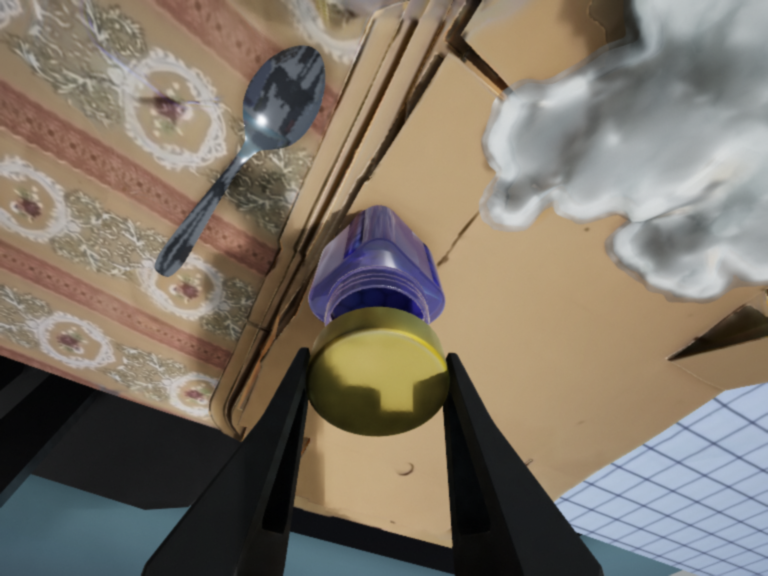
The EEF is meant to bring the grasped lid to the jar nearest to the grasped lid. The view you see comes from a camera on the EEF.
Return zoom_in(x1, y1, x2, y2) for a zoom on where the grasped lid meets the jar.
zoom_in(270, 220, 500, 450)
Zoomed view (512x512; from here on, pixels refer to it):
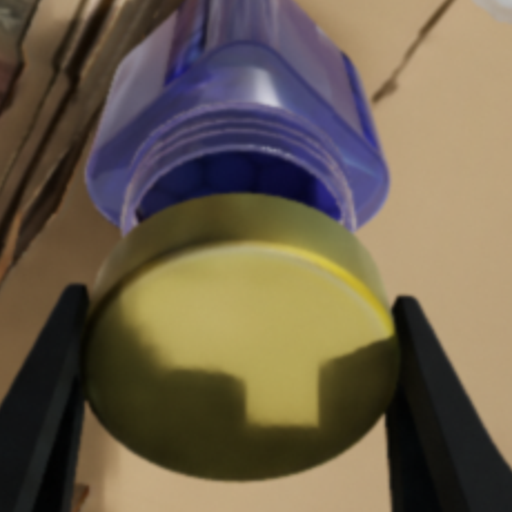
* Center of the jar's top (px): [238, 243]
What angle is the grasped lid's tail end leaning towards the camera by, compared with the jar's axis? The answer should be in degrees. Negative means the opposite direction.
3
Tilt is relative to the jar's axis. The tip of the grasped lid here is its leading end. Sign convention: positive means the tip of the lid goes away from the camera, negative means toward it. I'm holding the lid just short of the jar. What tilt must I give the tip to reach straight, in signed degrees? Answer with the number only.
-3
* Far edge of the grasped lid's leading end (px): [239, 422]
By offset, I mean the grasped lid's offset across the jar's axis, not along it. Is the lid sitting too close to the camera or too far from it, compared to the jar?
Too close
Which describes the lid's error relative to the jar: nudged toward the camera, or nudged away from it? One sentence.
It's nudged toward the camera.
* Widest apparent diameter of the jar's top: 231 px
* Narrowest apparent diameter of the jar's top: 182 px
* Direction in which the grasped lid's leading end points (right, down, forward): [-0.02, -0.48, 0.88]
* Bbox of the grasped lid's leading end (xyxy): [91, 192, 385, 421]
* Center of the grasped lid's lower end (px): [239, 317]
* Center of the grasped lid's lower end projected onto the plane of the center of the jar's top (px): [239, 235]
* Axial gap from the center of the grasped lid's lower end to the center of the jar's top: 25.8 mm
